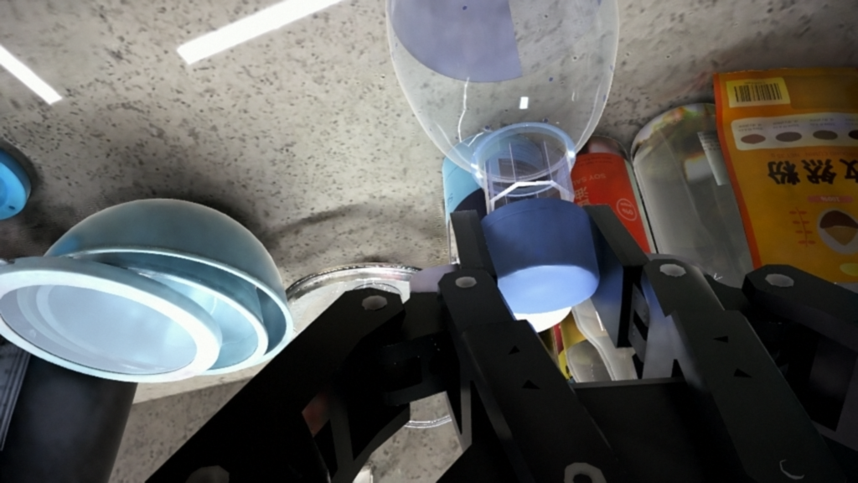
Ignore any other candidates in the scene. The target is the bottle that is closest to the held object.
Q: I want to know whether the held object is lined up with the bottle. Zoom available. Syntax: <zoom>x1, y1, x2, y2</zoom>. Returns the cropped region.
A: <zoom>400, 150, 590, 340</zoom>
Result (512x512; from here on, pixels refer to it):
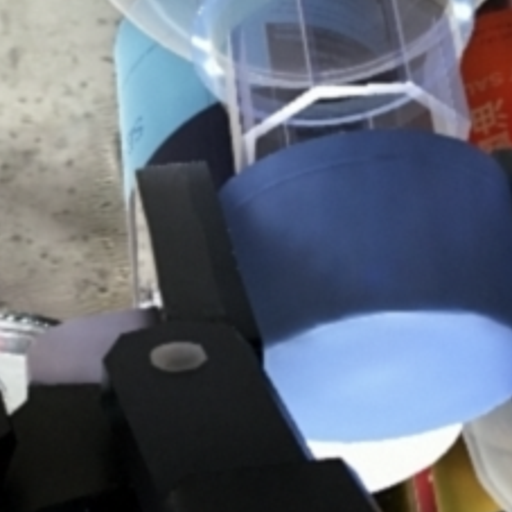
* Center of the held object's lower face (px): (355, 213)
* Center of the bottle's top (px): (352, 158)
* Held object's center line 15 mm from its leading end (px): (376, 349)
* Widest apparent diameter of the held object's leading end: 308 px
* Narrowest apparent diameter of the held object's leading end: 155 px
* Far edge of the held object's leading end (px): (367, 285)
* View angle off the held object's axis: 59.4°
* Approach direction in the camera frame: [-0.04, -0.82, 0.58]
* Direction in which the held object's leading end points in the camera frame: [-0.05, -0.86, 0.51]
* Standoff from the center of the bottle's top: 8.3 mm
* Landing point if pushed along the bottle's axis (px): (344, 147)

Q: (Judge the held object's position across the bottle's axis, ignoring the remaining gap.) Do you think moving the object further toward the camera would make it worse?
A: Yes

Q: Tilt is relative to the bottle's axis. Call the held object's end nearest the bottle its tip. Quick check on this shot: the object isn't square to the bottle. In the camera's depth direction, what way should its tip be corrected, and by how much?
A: Away from the camera, 4.8°
